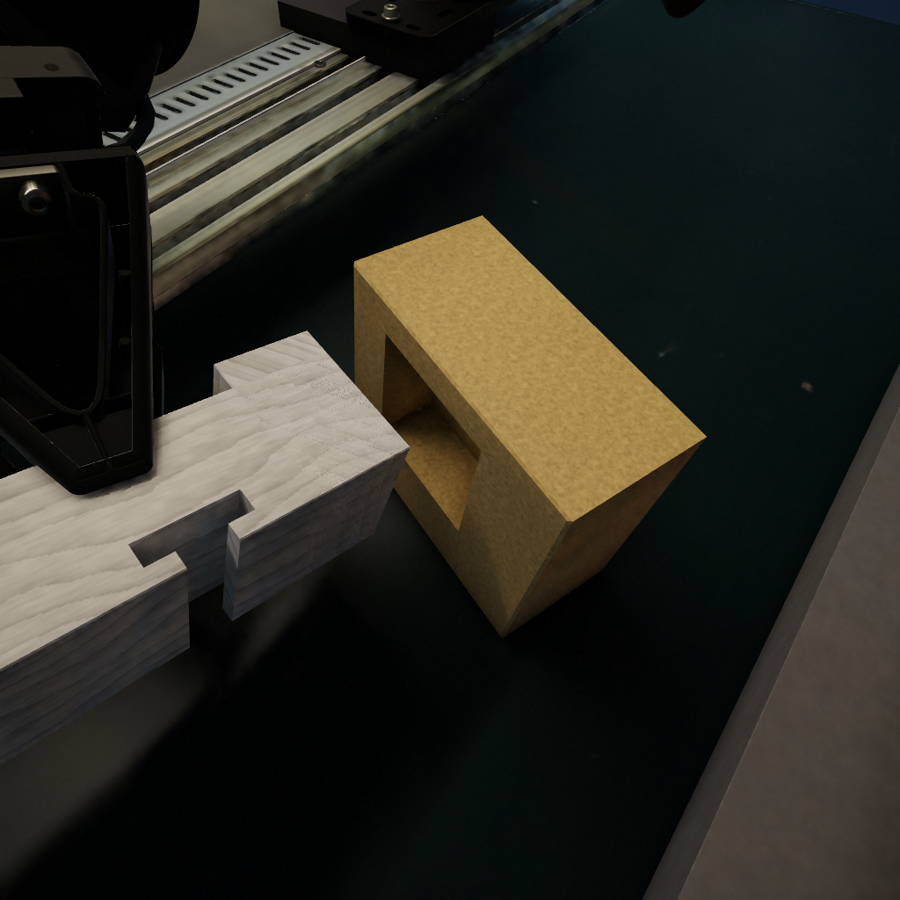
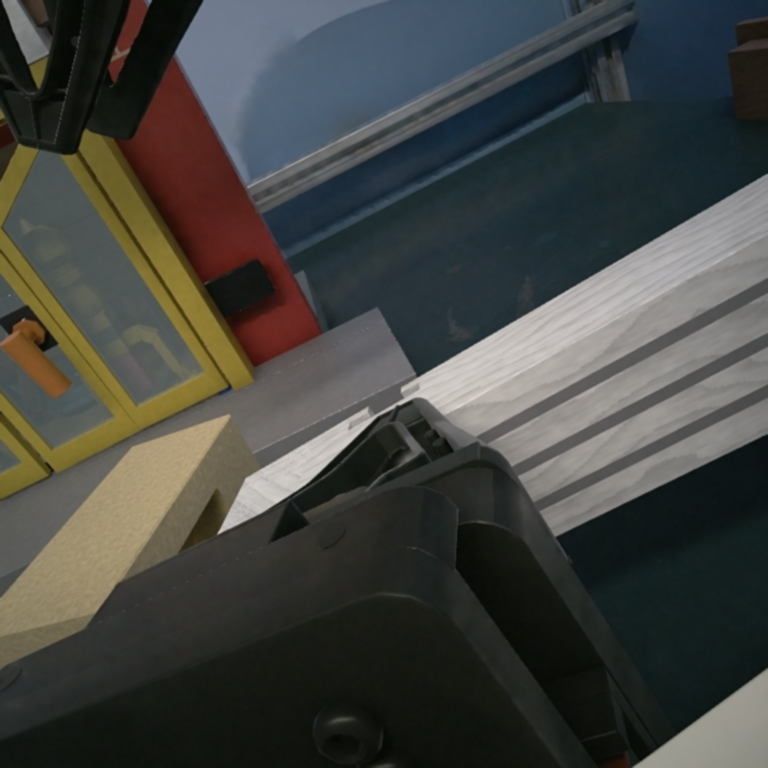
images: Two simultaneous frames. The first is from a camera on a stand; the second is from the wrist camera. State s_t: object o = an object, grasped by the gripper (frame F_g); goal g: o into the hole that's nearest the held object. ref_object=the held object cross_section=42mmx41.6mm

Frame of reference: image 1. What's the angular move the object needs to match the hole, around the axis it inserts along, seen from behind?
4 degrees counterclockwise
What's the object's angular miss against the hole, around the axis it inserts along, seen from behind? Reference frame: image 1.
4 degrees clockwise
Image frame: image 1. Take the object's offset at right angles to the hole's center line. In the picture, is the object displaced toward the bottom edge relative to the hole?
No
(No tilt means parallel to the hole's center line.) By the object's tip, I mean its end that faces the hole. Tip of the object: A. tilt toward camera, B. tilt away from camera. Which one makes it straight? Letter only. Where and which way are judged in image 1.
A
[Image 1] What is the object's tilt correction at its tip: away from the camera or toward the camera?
The tip needs 12° toward the camera.
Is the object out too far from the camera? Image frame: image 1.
No
